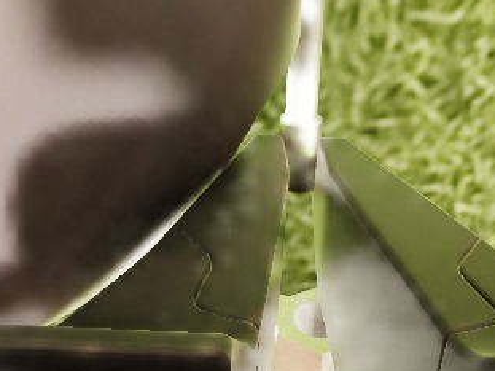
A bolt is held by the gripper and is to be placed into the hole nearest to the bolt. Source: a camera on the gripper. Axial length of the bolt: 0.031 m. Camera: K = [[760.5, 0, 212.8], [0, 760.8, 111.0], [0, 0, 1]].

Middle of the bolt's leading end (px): [297, 182]
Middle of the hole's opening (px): [319, 318]
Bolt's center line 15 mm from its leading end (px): [302, 87]
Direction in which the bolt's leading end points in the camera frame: [0.00, 0.91, 0.42]
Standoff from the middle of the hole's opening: 26.9 mm
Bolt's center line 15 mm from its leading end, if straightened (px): [302, 89]
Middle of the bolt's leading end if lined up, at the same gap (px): [329, 178]
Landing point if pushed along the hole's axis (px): [290, 323]

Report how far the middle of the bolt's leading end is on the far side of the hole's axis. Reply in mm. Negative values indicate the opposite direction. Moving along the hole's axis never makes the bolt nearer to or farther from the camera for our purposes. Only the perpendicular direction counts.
-1.8

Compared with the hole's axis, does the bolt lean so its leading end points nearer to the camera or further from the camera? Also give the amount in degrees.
2.3° nearer

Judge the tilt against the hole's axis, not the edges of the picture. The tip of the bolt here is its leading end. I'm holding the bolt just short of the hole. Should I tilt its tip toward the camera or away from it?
Away from the camera.
